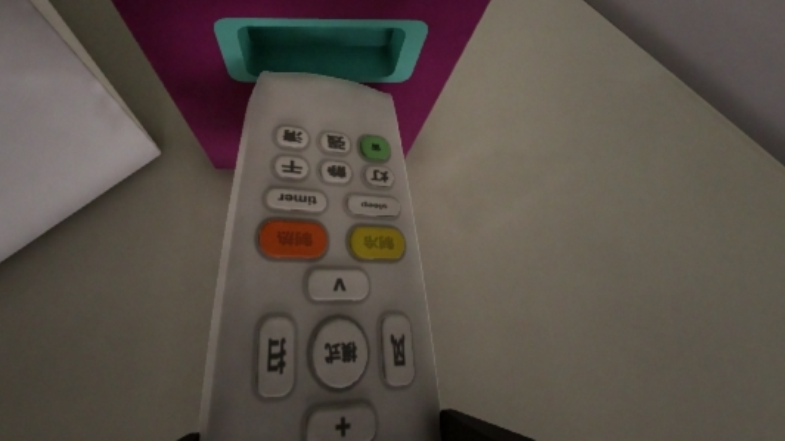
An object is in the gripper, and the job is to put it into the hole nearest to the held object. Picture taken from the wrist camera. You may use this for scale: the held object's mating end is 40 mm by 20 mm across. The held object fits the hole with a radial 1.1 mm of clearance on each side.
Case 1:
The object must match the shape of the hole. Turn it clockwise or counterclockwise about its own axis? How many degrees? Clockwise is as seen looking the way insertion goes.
counterclockwise, 19°

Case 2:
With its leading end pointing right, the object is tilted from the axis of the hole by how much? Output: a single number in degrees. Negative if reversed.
0

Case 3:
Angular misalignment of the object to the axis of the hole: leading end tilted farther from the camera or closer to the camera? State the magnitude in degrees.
closer, 2°

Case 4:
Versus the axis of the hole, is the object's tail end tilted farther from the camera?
yes

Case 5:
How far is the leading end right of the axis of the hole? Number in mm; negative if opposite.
0

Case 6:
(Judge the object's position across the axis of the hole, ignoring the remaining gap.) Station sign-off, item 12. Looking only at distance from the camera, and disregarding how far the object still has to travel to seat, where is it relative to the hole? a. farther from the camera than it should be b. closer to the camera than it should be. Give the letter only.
a

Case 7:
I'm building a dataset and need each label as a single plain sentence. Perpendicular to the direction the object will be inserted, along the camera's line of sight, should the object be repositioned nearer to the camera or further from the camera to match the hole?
It should be repositioned nearer to the camera.
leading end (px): (320,90)
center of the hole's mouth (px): (321,54)
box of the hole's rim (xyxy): [234, 25, 408, 77]
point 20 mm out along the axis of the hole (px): (322,120)
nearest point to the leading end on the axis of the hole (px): (321,65)
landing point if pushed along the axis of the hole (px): (320,79)
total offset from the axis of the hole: 12 mm
